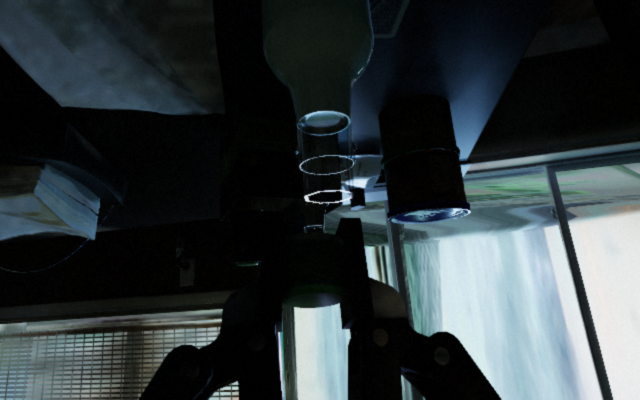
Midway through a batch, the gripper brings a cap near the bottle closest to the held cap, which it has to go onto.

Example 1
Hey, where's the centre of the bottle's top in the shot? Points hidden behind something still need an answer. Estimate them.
[329, 197]

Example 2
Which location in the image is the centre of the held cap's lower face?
[311, 245]

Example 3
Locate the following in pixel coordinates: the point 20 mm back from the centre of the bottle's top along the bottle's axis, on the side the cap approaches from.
[333, 248]

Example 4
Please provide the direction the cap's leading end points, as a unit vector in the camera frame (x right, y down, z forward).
[-0.06, -0.86, 0.50]

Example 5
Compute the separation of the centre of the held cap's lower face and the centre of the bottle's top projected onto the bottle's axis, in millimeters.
18.6 mm

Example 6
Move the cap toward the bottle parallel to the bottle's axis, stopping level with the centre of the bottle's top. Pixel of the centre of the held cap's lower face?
[308, 198]

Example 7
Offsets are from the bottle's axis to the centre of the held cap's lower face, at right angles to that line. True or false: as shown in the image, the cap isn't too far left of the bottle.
False

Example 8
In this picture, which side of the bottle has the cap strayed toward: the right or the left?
It has strayed toward the left.

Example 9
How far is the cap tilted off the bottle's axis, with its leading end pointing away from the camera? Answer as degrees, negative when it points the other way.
16

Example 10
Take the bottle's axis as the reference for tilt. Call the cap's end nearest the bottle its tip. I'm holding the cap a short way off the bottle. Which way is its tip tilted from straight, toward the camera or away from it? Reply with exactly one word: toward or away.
away

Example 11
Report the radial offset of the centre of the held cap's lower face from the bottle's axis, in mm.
8.1 mm
